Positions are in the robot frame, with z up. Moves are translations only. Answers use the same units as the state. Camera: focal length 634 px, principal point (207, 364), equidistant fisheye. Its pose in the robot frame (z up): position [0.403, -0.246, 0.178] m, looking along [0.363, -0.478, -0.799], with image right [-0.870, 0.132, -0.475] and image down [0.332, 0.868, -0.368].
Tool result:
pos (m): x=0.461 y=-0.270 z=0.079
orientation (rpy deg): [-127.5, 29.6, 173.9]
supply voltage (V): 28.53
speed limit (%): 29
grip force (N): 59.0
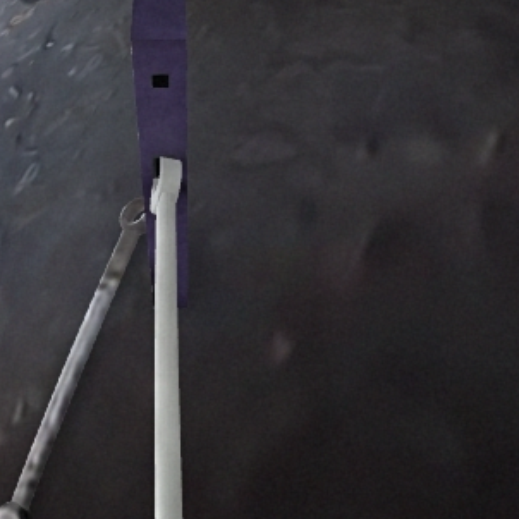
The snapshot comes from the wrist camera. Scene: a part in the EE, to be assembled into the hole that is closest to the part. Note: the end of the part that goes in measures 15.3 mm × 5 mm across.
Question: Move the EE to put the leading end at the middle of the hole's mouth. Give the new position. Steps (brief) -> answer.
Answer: Now at x=0.461 y=-0.270 z=0.079
Move by x=0.003 y=-0.001 z=-0.004
x: 0.461 + 0.003 = 0.464
y: -0.270 - 0.001 = -0.271
z: 0.079 - 0.004 = 0.075
Final answer: x=0.464 y=-0.271 z=0.075
